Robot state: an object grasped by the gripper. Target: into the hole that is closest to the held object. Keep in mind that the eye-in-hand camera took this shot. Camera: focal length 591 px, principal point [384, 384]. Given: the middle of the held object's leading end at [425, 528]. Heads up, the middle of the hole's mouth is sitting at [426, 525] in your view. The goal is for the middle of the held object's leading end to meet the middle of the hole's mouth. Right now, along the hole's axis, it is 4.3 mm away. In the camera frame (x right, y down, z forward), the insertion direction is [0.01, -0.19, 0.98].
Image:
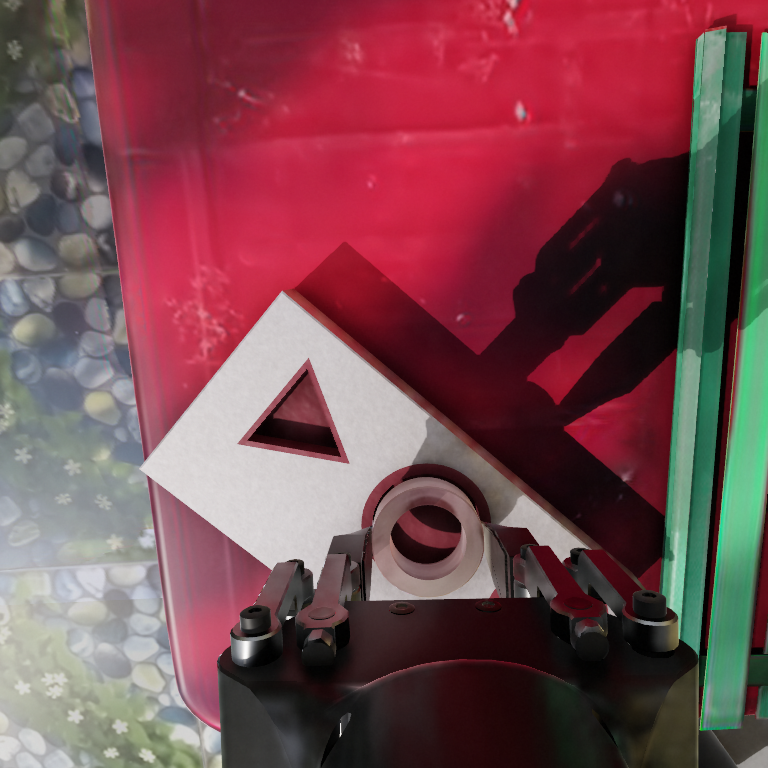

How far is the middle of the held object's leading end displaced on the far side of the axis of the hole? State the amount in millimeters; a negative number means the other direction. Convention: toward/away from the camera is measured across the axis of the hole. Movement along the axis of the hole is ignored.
0
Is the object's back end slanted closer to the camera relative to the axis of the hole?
Yes
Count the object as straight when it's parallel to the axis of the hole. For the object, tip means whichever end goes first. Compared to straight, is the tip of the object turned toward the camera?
No
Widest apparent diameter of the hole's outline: 108 px
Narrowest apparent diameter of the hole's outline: 100 px
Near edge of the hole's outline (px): [418, 474]
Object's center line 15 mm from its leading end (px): [427, 541]
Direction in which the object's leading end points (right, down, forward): [0.02, -0.06, 1.00]
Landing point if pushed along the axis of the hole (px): [425, 524]
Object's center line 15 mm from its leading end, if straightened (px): [428, 546]
